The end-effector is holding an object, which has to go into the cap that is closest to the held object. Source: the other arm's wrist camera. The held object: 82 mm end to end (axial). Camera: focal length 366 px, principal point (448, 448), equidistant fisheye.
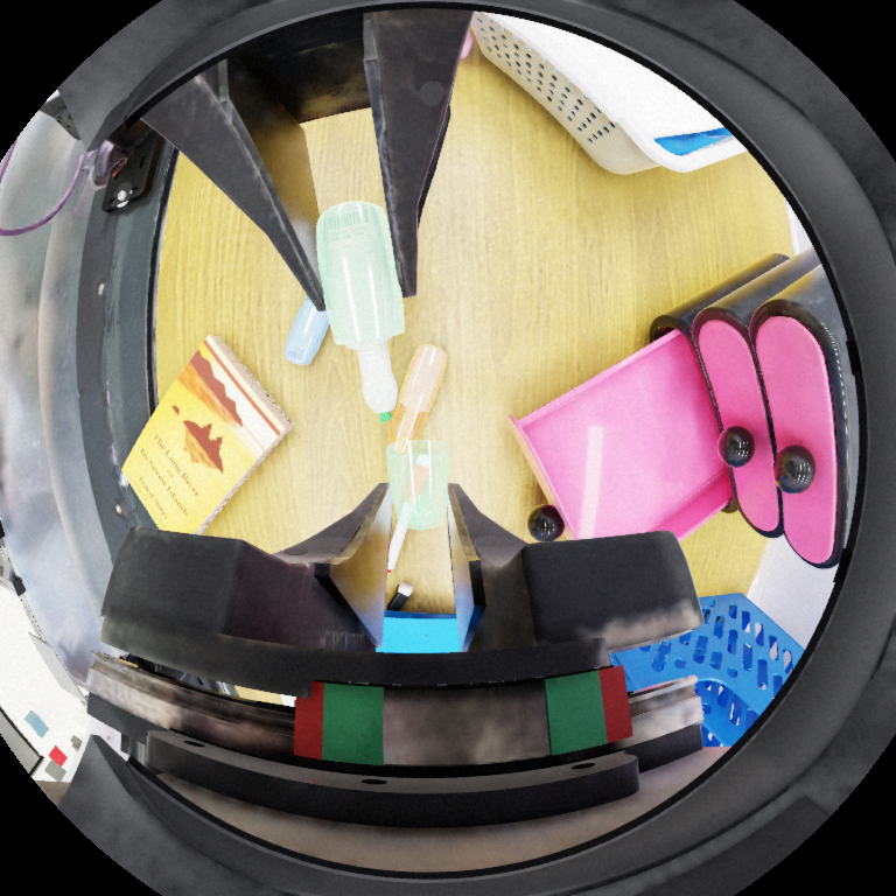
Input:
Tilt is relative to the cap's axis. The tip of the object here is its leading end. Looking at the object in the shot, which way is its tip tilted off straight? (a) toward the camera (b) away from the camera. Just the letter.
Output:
b
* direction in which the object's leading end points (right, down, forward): [0.11, 0.87, 0.47]
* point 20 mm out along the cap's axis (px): (415, 398)
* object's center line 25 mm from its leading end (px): (374, 359)
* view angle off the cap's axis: 66°
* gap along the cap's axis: 10.7 mm
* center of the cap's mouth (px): (417, 447)
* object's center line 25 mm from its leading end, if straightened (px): (382, 358)
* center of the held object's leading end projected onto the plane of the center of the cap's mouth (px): (388, 447)
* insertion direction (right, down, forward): [0.01, 0.91, 0.42]
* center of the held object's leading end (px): (386, 422)
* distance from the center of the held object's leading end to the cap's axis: 11.7 mm
